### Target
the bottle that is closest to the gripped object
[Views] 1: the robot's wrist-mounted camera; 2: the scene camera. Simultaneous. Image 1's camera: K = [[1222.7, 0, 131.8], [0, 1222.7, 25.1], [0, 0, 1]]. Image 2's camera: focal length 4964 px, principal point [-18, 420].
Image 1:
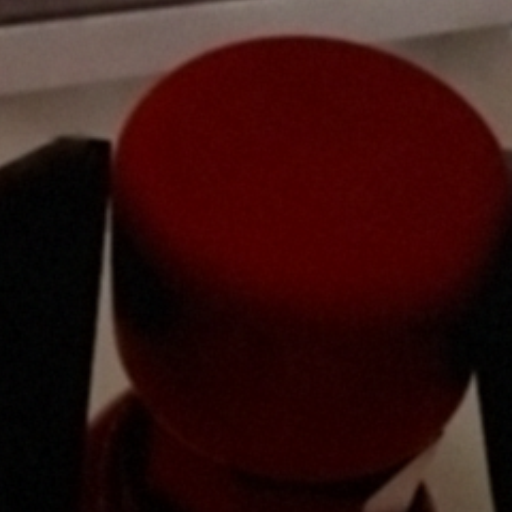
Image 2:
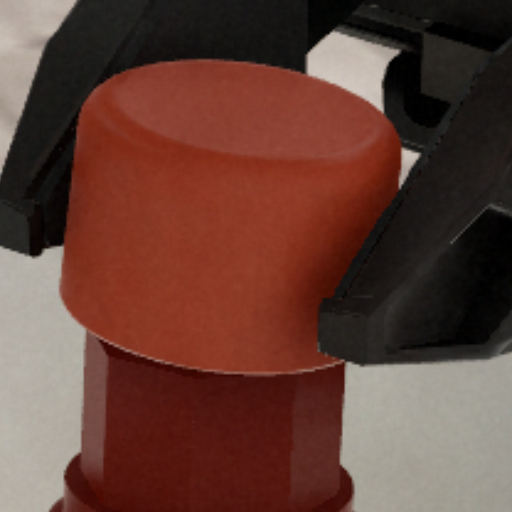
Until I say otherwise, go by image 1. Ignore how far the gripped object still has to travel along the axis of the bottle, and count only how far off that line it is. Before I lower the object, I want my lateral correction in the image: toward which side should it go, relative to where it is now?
The right.
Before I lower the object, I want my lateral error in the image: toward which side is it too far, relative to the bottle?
The left.
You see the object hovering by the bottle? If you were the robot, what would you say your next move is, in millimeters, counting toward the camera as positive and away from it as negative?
+2 mm
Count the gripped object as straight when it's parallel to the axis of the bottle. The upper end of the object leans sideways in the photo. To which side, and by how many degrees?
Left, 5.0°
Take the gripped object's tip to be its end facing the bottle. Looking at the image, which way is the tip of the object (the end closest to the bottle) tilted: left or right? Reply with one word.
right
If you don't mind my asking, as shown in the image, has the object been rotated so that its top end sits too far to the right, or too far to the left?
Its top end sits 5.0° too far to the left.
